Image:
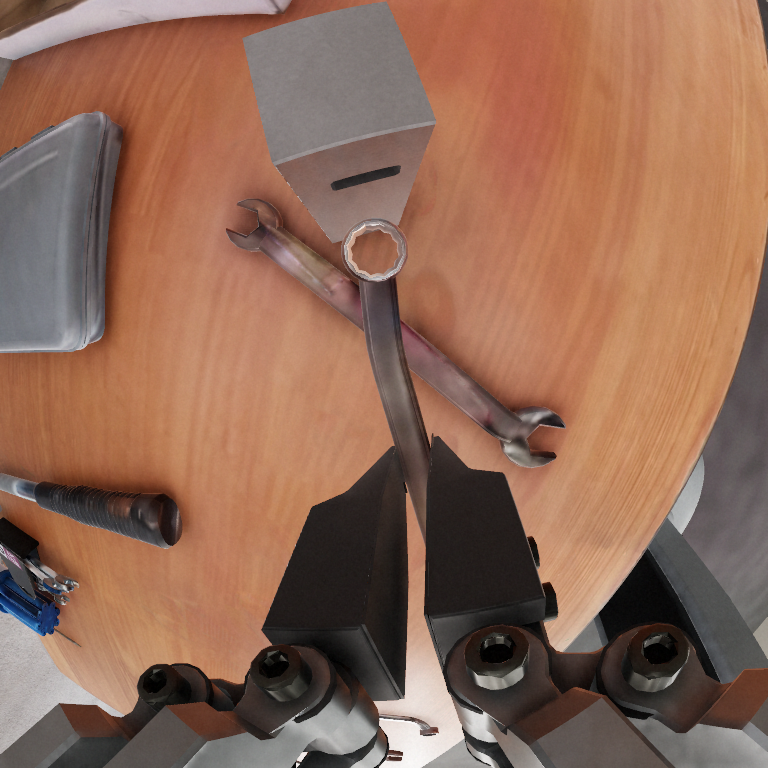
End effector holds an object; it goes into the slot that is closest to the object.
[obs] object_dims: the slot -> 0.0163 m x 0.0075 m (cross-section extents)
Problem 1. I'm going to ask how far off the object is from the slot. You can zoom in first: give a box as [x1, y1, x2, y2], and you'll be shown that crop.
[210, 100, 560, 450]
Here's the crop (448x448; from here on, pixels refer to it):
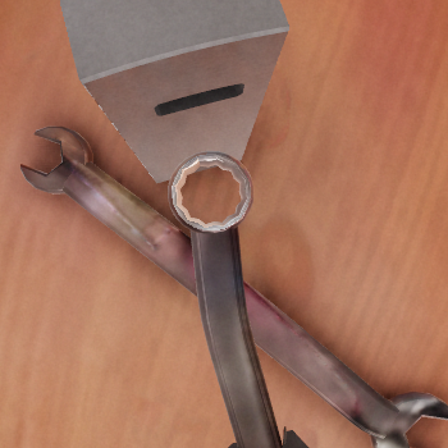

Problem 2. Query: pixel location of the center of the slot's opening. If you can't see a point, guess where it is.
(199, 99)

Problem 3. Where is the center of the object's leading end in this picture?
(199, 153)

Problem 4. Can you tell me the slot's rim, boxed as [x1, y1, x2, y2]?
[153, 81, 245, 117]

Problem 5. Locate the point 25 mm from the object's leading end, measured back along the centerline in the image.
(239, 295)

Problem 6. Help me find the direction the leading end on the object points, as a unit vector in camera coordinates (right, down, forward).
[-0.27, -0.94, -0.23]

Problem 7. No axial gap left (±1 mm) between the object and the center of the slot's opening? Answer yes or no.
No

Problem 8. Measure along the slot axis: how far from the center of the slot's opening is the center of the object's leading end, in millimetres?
10.9 mm

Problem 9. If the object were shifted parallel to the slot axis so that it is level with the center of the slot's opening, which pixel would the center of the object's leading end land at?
(182, 96)

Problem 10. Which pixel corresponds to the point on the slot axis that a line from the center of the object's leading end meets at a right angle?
(215, 154)

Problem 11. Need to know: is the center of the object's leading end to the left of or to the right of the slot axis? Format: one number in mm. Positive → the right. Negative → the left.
-2.7

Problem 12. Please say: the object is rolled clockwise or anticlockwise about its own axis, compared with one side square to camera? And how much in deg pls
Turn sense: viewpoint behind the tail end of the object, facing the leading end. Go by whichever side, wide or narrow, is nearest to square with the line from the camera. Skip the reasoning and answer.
2 degrees clockwise

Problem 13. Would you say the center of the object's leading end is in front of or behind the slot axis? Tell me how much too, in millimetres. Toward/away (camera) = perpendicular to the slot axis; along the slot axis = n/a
4.5 mm in front

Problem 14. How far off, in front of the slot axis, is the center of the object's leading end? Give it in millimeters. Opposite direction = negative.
4.5
